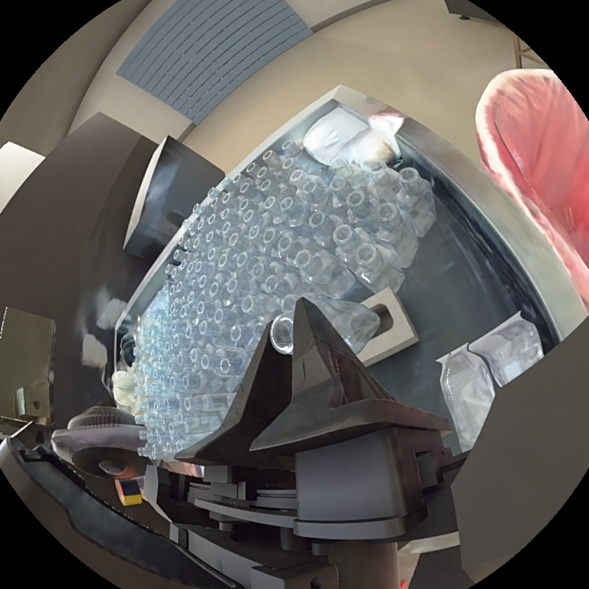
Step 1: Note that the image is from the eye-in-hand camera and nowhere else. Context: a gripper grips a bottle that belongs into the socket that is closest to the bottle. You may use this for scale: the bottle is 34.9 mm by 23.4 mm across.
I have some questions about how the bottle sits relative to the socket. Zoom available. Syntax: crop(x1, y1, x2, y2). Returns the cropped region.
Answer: crop(290, 240, 460, 410)
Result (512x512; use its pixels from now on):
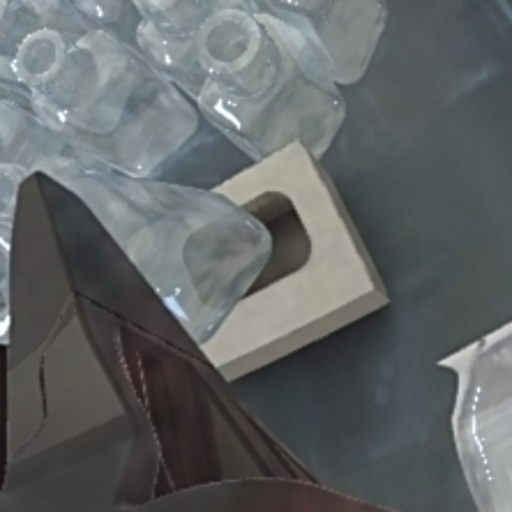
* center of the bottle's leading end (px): (208, 269)
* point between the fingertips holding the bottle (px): (6, 228)
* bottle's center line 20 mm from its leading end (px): (171, 272)
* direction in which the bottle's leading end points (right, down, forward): [0.63, 0.10, 0.77]
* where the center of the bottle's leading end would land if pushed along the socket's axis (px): (244, 282)
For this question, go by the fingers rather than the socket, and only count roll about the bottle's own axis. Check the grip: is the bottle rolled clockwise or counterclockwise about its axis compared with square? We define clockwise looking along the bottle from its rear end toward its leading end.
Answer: counterclockwise
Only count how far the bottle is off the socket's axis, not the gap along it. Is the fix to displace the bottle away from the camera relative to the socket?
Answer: Yes
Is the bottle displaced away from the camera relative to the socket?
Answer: No
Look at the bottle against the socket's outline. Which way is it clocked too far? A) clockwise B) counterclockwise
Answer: B
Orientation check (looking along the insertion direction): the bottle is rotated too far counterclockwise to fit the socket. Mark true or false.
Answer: True
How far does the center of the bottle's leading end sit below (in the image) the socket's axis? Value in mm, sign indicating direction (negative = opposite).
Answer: 8
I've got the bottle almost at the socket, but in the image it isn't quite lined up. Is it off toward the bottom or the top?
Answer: bottom
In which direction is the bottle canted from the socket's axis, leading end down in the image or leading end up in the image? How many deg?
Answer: 9° up
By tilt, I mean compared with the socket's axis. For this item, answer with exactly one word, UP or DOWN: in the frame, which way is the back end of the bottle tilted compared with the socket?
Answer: DOWN
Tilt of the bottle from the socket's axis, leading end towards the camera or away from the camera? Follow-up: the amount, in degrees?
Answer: 0°
